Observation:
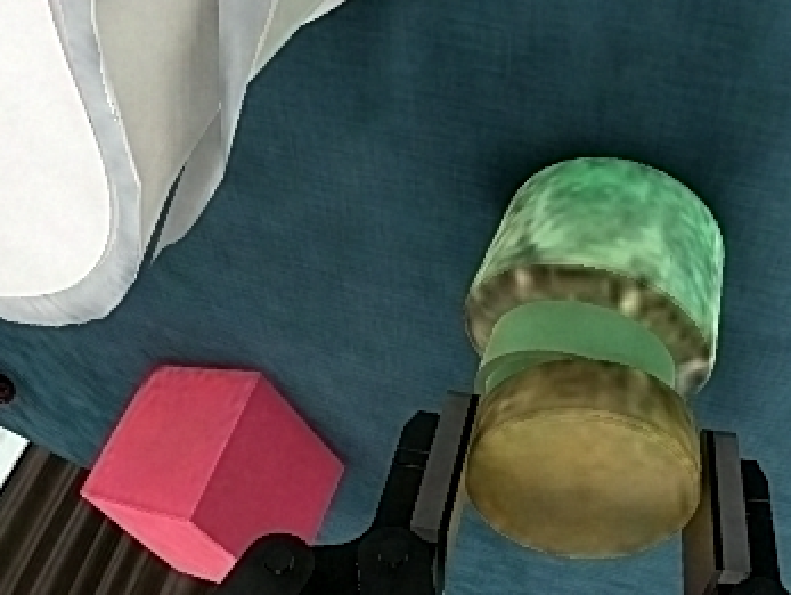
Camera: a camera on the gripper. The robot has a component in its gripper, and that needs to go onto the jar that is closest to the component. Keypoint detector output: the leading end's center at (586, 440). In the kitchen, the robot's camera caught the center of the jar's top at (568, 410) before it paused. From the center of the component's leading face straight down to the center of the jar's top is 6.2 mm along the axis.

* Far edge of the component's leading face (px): (570, 505)
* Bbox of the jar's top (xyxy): [473, 350, 665, 459]
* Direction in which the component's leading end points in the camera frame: [0.10, -0.54, 0.83]
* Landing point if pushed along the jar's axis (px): (592, 415)
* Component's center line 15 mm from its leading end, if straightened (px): (569, 502)
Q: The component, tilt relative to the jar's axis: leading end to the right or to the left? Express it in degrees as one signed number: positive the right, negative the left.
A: -6.6
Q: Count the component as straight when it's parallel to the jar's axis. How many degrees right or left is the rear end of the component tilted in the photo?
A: 6.6° right.
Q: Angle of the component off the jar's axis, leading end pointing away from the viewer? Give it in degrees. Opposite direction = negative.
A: 13.0
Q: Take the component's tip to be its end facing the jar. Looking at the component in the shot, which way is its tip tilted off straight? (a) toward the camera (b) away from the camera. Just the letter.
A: b
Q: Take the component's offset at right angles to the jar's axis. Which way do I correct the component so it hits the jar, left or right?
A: left
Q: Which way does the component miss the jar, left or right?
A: right
